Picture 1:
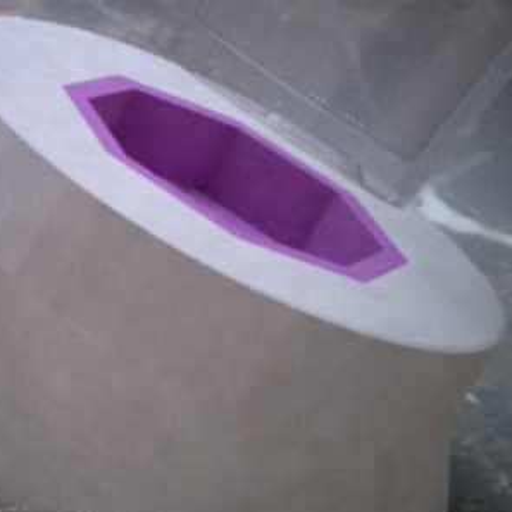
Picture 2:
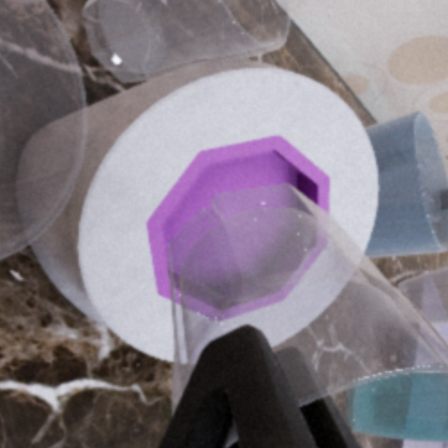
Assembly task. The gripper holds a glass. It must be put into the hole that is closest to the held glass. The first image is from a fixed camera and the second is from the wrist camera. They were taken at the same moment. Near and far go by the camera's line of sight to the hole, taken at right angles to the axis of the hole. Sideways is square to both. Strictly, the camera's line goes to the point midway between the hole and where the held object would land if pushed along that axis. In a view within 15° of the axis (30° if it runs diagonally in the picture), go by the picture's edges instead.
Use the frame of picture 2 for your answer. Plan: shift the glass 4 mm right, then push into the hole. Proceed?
No. Swing the glass's tail end 13° right, pivoting on its leading end. Then make that move, and push it straight in.
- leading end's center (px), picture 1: (274, 127)
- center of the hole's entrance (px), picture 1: (236, 174)
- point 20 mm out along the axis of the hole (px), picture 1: (281, 95)
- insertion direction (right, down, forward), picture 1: [-0.46, 0.83, 0.32]
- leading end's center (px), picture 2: (252, 255)
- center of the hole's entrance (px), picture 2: (246, 235)
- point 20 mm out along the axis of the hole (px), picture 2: (269, 258)
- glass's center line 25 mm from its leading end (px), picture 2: (270, 301)
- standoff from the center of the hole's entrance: 12 mm
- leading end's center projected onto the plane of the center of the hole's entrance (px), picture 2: (238, 241)
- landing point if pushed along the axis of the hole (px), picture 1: (246, 175)

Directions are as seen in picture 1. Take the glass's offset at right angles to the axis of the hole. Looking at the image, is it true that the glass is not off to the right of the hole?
No

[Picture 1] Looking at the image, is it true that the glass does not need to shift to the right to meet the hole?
Yes
